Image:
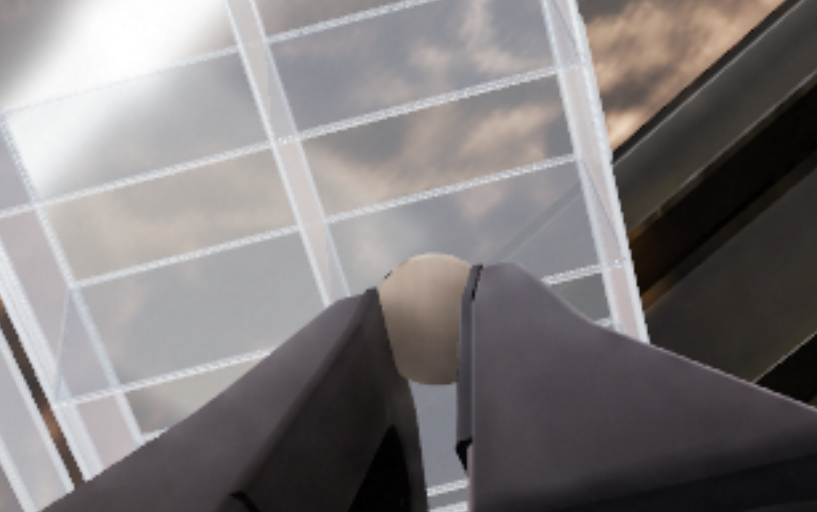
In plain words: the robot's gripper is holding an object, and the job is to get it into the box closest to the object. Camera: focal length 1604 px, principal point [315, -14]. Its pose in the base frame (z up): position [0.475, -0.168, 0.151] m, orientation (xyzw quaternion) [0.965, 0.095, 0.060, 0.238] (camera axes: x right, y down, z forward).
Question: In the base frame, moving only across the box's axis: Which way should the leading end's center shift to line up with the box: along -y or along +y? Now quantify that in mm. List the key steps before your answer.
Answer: Move right ≈ 4.2 mm, along [0.91, 0.42, 0.00]
Move farther from the camera ≈ -4.8 mm, along [0.42, -0.91, 0.00]
y: 4.2 × 0.42 + -4.8 × -0.91 = 6.1 mm
So: +y, 6.1 mm

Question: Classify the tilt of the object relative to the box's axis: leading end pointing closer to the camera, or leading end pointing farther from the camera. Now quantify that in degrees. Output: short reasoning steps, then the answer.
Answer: Leading end at [436, 313]
10 mm back along its center line: [431, 336]
If it were straight, that would be at [451, 385]
The difference has a component of 41.9 px closer to the camera
At about 8.51 px/mm, that's 41.9 / 8.51 = 4.9 mm
Its rear end leans asin(4.9 / 10) = 29° that way, so its leading end points farther from the camera
So: Farther, 29 degrees

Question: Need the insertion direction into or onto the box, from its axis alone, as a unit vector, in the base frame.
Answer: [0.00, 0.00, -1.00]

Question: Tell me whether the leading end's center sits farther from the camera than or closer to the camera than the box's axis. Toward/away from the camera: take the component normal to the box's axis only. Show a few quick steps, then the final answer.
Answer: Leading end at [436, 313], box at [455, 203]
Gap along the axis ≈ 9.9 mm
Pushed straight in, it lands at [422, 250]
Its miss has a component of 38.4 px farther from the camera
Scale that way ≈ 8.0 px/mm
Offset = 38.4 / 8.0 = 4.8 mm
So: Farther

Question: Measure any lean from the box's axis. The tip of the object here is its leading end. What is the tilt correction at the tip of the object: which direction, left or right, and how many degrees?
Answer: Left, 4°

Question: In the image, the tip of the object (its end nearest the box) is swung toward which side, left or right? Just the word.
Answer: right

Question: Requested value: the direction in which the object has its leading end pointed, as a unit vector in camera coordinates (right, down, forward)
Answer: [0.12, -0.01, 0.99]

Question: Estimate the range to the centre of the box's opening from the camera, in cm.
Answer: 16.2 cm

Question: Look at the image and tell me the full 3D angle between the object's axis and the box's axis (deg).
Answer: 30 degrees
